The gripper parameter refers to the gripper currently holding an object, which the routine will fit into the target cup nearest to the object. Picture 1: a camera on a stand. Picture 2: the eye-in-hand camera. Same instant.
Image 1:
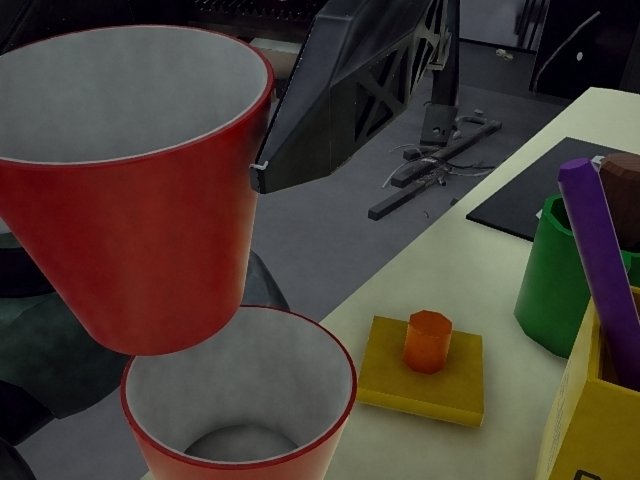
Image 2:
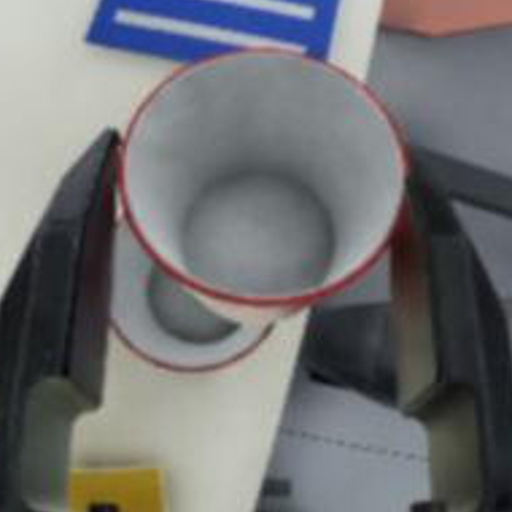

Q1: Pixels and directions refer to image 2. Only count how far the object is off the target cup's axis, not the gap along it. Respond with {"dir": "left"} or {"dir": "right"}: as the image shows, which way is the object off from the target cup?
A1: {"dir": "right"}
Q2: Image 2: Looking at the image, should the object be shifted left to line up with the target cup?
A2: Yes
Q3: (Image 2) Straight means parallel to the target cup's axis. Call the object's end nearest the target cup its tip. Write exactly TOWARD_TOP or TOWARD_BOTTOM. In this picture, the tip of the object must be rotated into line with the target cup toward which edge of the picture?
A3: TOWARD_TOP
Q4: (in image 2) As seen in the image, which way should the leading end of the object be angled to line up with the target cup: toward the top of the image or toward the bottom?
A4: top
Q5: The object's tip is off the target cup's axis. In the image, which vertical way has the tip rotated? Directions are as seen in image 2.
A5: Down
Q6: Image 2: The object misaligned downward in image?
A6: No
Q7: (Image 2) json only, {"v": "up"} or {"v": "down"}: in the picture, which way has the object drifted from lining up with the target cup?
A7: {"v": "up"}
